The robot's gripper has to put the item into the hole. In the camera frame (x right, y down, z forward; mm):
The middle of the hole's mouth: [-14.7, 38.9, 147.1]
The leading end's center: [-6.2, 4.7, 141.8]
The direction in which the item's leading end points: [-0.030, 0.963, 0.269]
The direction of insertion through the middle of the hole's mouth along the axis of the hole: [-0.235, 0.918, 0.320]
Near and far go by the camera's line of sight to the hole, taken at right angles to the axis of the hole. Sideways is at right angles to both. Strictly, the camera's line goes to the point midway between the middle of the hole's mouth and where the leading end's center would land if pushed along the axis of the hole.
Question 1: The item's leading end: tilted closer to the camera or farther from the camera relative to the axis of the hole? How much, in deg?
closer, 3 degrees

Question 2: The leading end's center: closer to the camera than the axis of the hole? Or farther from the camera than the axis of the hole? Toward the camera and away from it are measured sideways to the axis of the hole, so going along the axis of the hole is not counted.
farther

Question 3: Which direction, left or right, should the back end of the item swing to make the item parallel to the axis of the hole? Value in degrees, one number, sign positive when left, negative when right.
-12
